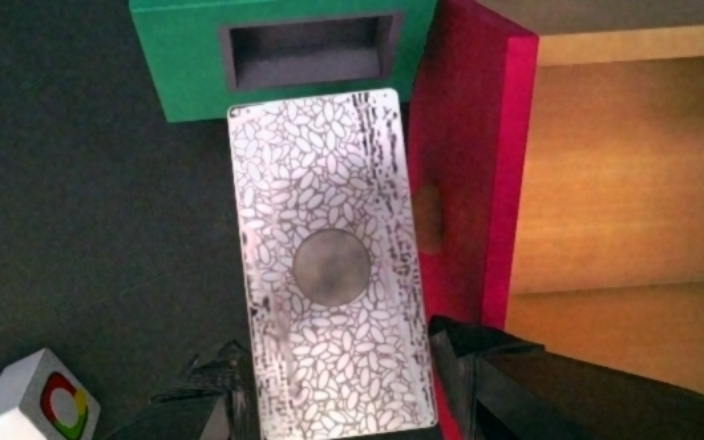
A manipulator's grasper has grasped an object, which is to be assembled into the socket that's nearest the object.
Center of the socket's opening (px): (310, 54)
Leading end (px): (309, 107)
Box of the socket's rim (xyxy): [228, 14, 393, 88]
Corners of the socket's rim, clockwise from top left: (228, 28), (393, 14), (381, 76), (237, 88)
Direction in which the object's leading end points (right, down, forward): [-0.12, -0.99, -0.02]
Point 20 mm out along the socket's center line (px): (319, 129)
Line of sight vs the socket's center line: 52.9°
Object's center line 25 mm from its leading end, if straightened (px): (322, 211)

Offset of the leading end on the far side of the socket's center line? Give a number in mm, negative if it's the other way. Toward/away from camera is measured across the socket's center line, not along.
-3.8

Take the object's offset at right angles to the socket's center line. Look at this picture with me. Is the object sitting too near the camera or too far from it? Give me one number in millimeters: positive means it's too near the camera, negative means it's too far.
+3.8 mm

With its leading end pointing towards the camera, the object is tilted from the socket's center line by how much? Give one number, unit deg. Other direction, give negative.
20.9

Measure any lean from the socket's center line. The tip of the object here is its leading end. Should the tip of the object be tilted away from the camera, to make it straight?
Yes

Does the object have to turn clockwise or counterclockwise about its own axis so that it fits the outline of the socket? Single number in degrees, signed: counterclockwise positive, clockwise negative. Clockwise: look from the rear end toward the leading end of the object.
-0.8

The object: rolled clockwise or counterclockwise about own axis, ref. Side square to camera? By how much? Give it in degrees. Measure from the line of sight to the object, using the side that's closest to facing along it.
4.1° clockwise
